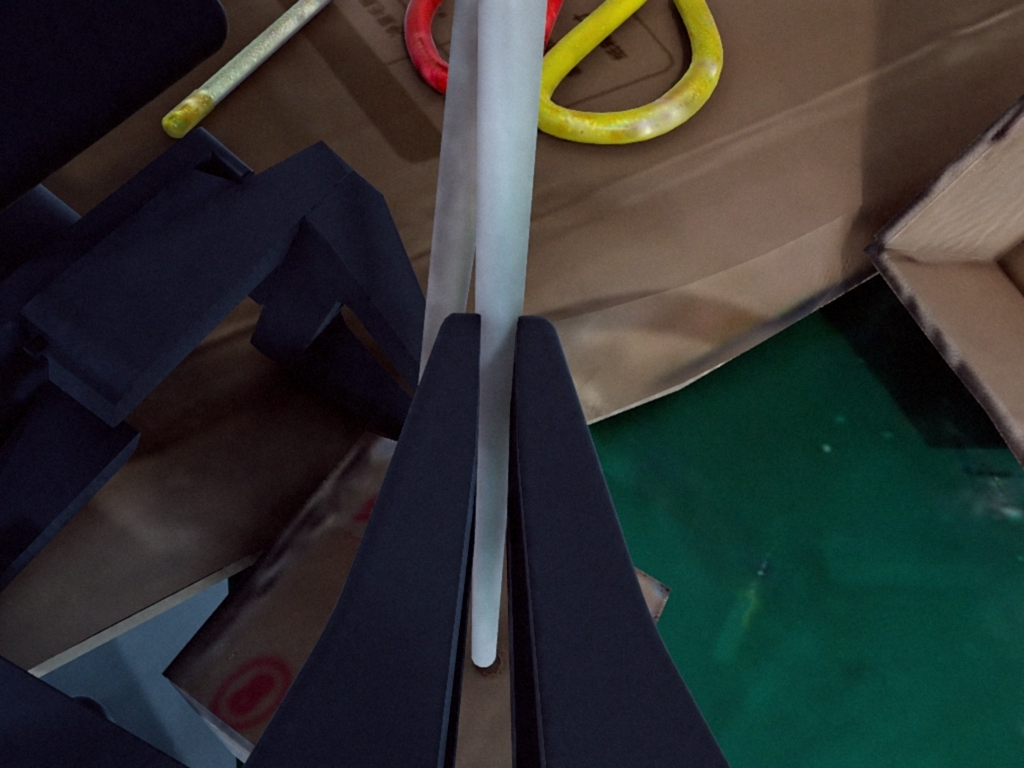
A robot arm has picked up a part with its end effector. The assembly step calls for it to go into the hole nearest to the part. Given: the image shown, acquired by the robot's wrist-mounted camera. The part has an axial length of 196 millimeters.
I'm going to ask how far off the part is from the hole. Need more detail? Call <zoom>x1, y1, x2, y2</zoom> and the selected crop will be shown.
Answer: <zoom>440, 580, 540, 680</zoom>
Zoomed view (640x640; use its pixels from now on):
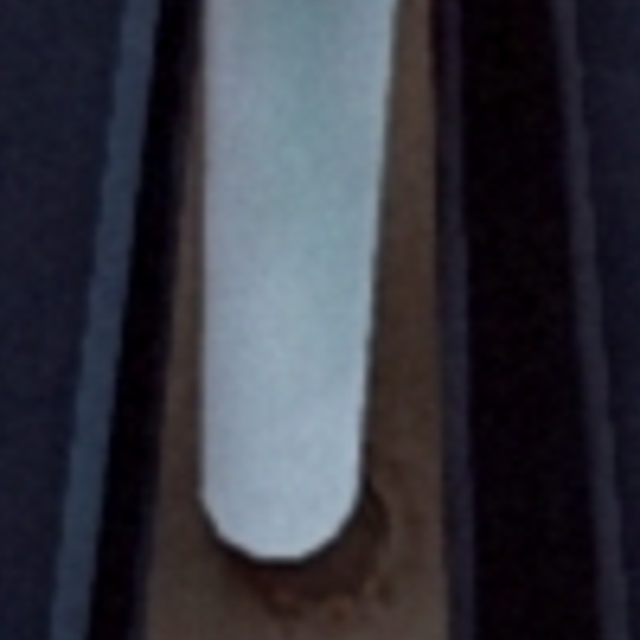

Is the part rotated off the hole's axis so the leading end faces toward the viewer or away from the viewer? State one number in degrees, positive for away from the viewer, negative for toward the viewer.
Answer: -2

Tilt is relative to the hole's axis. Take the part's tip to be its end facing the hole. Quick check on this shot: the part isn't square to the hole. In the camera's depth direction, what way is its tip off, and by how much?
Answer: Toward the camera, 2°

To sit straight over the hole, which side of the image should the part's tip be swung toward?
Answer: Left

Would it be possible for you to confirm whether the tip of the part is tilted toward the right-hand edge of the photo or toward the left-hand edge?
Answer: It is tilted toward the right-hand edge.

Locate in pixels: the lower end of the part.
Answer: [278, 486]

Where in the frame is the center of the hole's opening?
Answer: [317, 529]

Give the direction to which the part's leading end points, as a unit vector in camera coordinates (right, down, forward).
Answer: [-0.04, 0.58, 0.81]

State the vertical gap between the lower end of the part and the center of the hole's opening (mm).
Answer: 4.9

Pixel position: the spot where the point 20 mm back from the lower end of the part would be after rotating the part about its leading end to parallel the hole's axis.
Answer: [328, 288]

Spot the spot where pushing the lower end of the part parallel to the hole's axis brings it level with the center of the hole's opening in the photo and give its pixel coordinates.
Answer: [267, 529]
